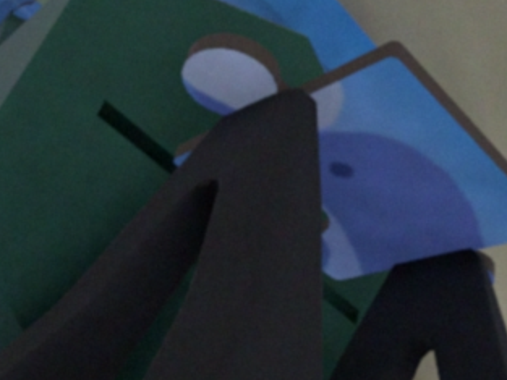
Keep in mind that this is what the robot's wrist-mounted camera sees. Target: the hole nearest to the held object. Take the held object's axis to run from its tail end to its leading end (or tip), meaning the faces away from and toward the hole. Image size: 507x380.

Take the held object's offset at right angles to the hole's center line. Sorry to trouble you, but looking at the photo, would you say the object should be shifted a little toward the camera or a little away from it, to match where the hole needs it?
away
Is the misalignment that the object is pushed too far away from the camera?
No
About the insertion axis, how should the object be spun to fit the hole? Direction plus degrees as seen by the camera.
CW 4.4°
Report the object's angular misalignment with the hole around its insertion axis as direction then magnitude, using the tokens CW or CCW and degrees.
CCW 4.4
